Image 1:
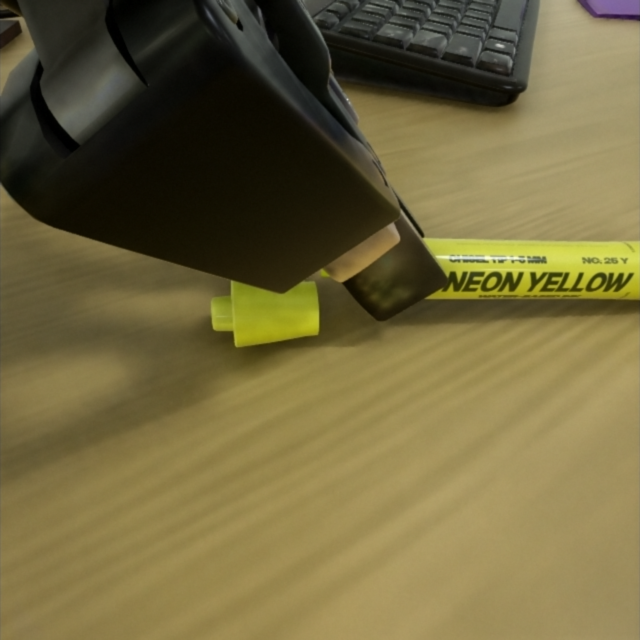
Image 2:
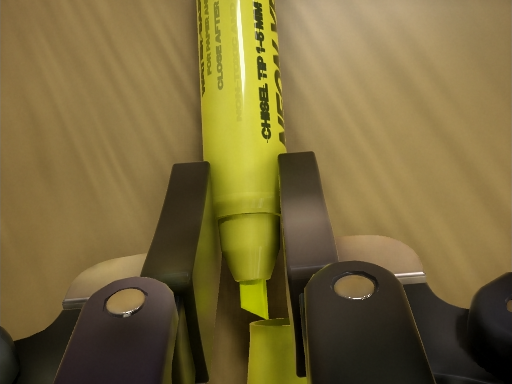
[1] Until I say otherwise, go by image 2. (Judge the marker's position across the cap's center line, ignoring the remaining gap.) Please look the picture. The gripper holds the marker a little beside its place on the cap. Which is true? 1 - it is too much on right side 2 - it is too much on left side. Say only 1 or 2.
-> 2
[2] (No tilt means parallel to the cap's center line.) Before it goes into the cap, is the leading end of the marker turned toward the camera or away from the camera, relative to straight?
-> toward
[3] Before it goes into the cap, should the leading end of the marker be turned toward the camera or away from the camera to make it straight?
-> away
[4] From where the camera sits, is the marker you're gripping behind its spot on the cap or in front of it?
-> In front
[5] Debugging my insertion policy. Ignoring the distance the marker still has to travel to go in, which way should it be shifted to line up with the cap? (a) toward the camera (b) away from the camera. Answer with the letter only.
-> b
